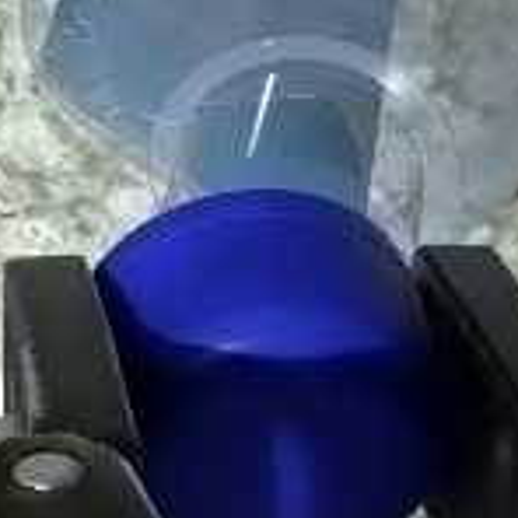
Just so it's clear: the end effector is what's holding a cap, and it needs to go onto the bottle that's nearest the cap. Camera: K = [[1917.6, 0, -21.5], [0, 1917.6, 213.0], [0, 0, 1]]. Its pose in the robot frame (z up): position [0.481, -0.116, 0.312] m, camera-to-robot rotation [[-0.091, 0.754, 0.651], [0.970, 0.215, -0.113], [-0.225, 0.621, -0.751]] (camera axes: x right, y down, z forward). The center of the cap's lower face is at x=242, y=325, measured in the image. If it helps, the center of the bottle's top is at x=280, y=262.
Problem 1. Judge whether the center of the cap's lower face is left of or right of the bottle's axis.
left
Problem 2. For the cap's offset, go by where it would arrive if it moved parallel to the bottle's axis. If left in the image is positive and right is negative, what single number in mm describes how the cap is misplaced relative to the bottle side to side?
+2.4 mm
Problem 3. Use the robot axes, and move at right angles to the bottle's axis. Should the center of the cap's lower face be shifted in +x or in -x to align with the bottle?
+x
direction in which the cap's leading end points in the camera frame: [-0.04, -0.59, 0.80]
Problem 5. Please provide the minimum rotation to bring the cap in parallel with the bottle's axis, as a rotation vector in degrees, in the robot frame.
[15, 5, 0]
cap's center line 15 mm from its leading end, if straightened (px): x=220, y=444
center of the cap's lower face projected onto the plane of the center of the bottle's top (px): x=258, y=239
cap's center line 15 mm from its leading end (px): x=269, y=440
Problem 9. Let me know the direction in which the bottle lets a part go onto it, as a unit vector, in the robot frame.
[0.00, 0.00, -1.00]
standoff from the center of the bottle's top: 12.2 mm
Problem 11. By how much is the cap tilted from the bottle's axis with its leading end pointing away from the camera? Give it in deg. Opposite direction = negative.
+4
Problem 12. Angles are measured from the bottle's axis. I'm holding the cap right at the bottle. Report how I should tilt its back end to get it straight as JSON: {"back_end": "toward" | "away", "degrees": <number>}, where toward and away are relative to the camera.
{"back_end": "away", "degrees": 4}
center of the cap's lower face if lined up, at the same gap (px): x=265, y=349
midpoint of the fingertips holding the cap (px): x=239, y=350
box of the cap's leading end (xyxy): [71, 185, 415, 450]
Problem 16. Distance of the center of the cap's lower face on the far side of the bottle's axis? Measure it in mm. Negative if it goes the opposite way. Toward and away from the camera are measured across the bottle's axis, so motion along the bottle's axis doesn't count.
-2.4
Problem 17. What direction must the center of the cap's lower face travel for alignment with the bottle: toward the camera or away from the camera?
away
